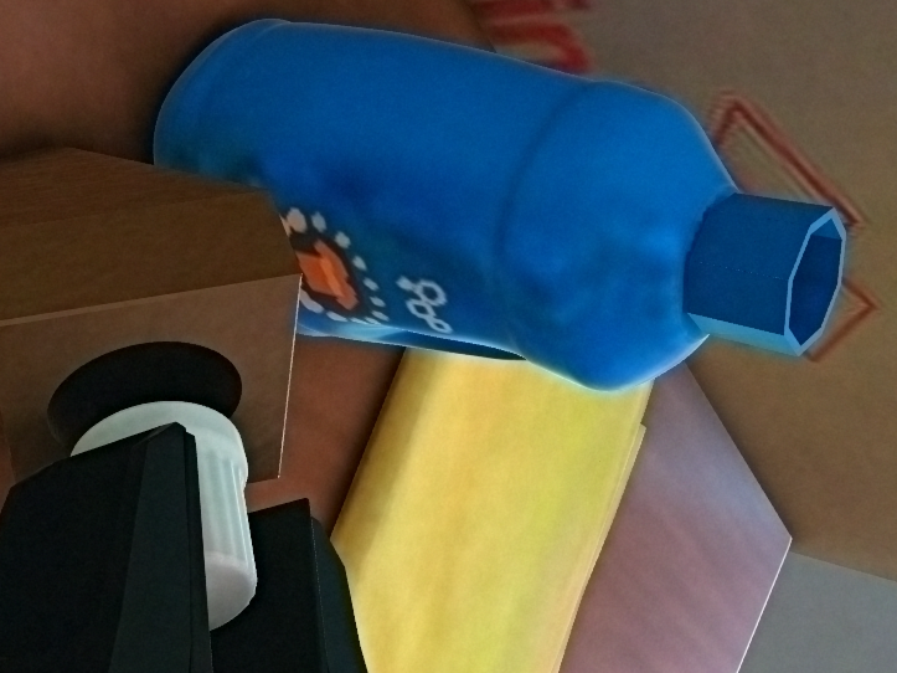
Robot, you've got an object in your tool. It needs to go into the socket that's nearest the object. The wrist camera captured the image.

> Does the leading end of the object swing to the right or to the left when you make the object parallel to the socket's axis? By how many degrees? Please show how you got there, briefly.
Leading end at (155, 455)
10 mm back along its center line: (165, 512)
If it were straight, that would be at (167, 515)
The difference has a component of 1.9 px to the left
At about 7.14 px/mm, that's 1.9 / 7.14 = 0.3 mm
Its tail end leans asin(0.3 / 10) = 2° that way, so its leading end points to the right
=> 2° left

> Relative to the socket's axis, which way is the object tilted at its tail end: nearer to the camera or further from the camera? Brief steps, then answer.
If it were straight, the object would be seen about 58° from end-on
It's seen about 53° from end-on
Its tail end leans 58 - 53 = 5° nearer to the camera, so its leading end points further from the camera
=> Nearer

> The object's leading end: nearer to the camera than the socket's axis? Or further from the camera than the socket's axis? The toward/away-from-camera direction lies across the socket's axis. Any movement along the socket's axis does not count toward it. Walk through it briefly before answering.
Leading end at (155, 455), socket at (145, 406)
Gap along the axis ≈ 4.6 mm
Pushed straight in, it lands at (149, 429)
Its miss has a component of 23.9 px further from the camera
Scale that way ≈ 3.87 px/mm
Offset = 23.9 / 3.87 = 6.2 mm
=> Further

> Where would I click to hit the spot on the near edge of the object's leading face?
(143, 399)

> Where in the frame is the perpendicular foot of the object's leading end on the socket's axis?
(151, 432)
